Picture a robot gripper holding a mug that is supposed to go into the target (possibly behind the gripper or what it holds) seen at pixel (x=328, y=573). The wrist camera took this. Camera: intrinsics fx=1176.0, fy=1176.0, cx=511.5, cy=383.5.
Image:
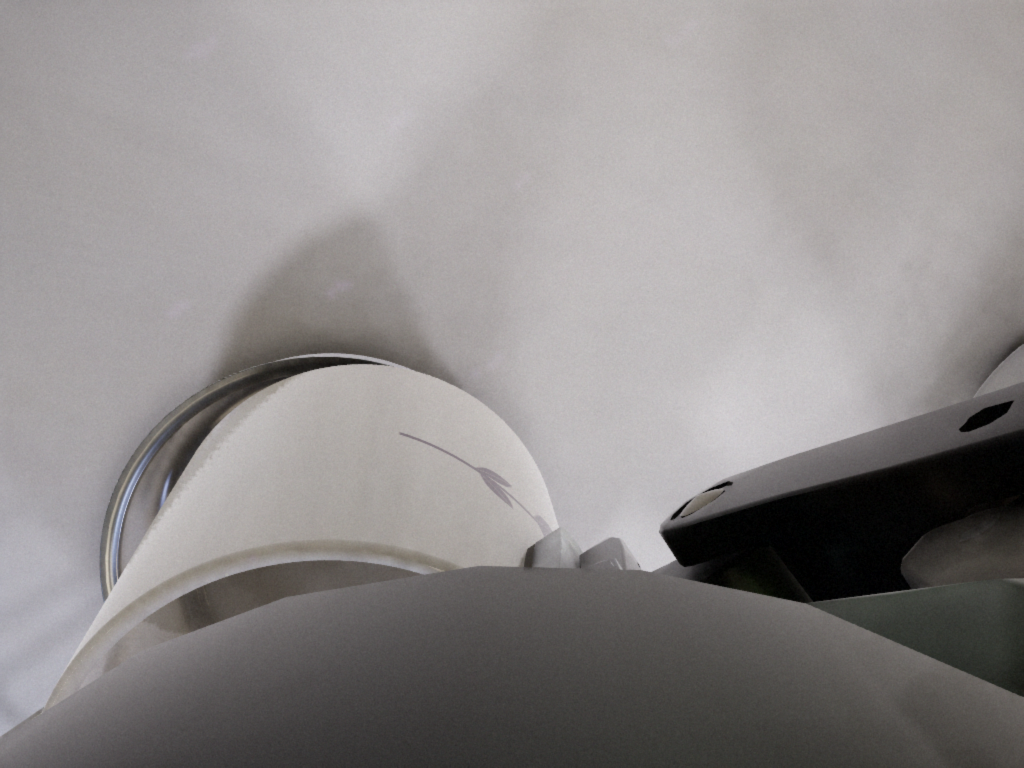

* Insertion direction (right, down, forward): [-0.08, -0.26, 0.96]
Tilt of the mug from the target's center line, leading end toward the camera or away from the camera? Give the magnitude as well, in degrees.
0 degrees
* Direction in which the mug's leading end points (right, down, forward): [-0.07, -0.25, 0.97]
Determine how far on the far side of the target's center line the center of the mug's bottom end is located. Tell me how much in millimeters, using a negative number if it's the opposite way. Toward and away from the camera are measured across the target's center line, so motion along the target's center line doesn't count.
-9.6
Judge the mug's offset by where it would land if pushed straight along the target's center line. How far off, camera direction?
9.6 mm too close to the camera.
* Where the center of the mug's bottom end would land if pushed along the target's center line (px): (366, 537)
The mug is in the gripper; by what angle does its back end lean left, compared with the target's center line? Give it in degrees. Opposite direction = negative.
0
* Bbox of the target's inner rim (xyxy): [114, 370, 538, 759]
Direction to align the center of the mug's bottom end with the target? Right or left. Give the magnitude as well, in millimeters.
6.9 mm left
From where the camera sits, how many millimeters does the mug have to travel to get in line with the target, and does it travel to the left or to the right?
6.9 mm, to the left
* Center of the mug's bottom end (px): (365, 550)
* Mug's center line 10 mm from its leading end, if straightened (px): (362, 569)
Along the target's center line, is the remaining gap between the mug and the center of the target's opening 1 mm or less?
No
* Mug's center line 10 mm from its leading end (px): (362, 568)
